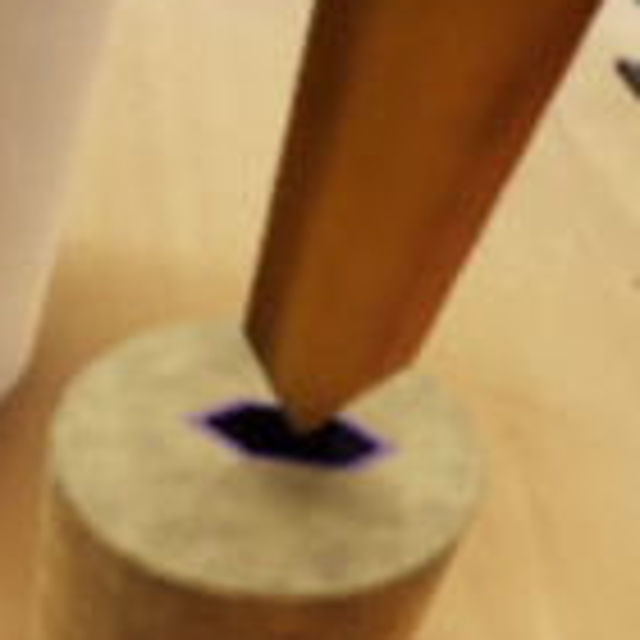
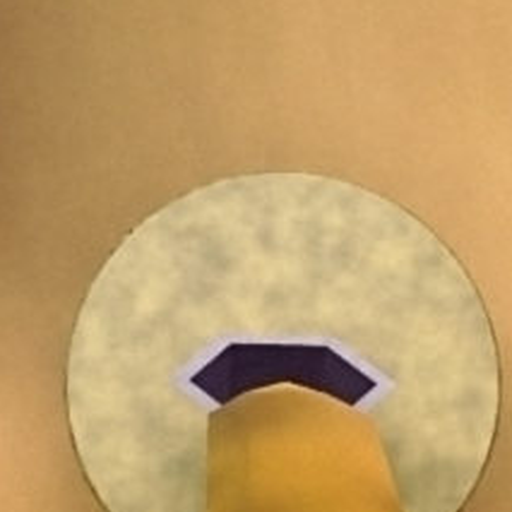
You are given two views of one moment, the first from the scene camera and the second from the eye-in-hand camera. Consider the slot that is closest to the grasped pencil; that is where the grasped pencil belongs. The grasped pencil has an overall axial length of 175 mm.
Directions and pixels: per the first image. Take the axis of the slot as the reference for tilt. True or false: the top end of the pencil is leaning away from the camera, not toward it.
False
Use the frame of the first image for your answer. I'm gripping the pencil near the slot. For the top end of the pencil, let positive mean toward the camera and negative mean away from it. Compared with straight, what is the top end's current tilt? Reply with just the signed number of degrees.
19
